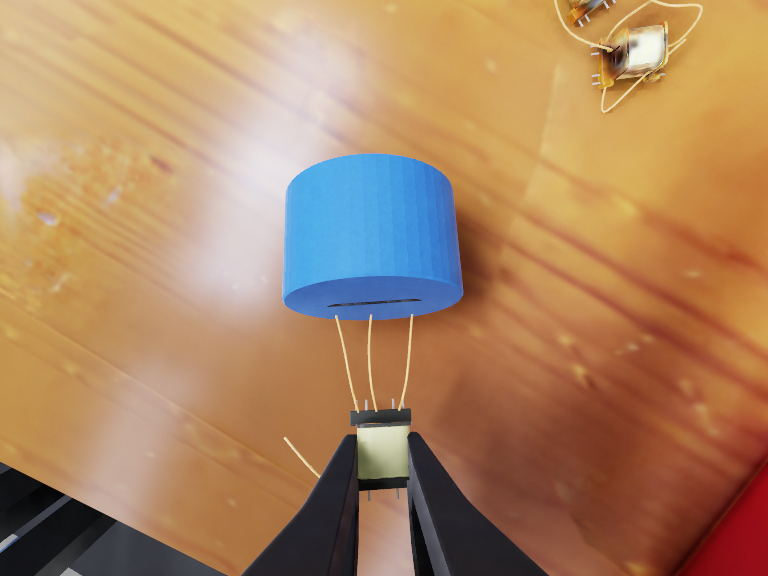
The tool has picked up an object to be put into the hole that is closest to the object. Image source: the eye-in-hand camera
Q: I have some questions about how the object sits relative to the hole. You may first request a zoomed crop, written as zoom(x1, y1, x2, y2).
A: zoom(220, 250, 520, 550)
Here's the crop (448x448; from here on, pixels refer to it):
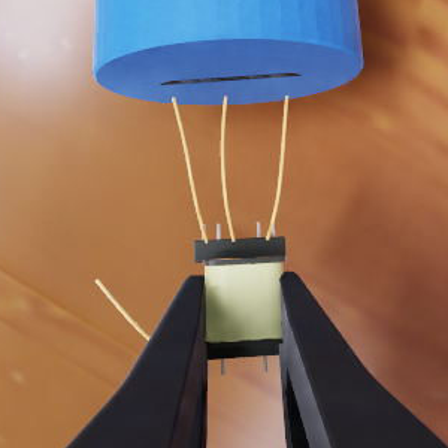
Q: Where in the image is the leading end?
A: (231, 96)
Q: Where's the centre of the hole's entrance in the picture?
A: (229, 78)
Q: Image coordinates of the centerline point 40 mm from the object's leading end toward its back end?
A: (239, 322)
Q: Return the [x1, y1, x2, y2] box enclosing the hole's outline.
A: [171, 74, 289, 83]
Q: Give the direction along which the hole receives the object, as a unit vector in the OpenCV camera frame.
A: [-0.04, -0.96, 0.28]
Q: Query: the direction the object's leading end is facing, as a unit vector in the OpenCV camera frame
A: [-0.05, -0.95, 0.30]
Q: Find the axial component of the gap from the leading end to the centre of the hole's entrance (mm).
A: 3.6 mm
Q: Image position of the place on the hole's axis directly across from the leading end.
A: (230, 96)
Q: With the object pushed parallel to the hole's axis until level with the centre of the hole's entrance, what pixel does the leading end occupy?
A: (230, 78)
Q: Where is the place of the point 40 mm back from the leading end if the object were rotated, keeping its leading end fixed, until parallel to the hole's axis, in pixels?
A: (239, 321)
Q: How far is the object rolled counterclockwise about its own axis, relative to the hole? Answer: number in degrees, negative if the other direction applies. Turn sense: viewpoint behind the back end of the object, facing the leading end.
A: -13
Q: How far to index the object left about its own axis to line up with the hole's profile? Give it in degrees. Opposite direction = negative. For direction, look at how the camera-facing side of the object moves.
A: 13
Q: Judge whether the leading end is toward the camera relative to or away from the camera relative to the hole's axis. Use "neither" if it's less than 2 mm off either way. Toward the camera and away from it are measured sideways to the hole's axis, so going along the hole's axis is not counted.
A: neither
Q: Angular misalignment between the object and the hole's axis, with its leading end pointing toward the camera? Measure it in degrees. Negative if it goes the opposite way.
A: -1
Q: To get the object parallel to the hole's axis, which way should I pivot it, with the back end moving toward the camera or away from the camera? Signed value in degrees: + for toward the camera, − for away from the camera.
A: -1
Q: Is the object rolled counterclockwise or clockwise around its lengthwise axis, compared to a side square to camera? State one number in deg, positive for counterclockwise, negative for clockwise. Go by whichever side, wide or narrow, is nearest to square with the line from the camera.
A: -6
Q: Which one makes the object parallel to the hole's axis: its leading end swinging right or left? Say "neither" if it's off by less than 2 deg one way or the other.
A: neither
